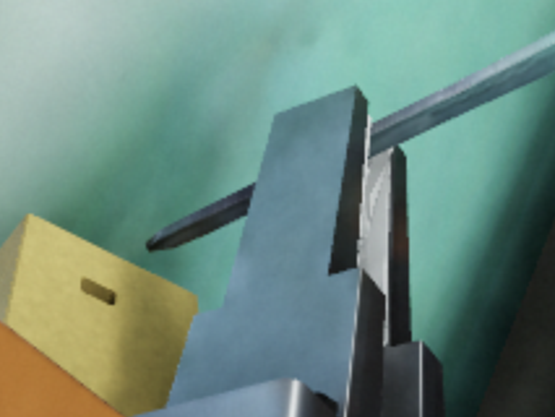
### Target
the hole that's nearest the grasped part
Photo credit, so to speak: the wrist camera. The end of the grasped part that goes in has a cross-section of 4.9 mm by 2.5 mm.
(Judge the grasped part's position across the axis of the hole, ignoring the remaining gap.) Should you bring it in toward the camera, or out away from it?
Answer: In toward the camera
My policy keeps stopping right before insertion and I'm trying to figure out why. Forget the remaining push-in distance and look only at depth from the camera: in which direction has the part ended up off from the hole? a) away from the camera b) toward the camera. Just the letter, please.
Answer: a
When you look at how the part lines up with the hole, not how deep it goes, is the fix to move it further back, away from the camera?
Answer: No
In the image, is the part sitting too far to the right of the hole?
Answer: Yes
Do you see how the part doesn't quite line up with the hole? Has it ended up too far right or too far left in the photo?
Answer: It's ended up too far right.
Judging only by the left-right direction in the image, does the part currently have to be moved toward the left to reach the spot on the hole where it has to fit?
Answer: Yes
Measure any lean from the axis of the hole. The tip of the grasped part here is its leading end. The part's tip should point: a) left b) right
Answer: b
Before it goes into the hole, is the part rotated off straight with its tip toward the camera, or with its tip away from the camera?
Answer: It's rotated with its tip away from the camera.
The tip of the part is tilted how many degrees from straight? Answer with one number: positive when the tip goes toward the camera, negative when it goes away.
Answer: -5°
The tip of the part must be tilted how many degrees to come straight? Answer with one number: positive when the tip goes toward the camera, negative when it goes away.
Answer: +5°
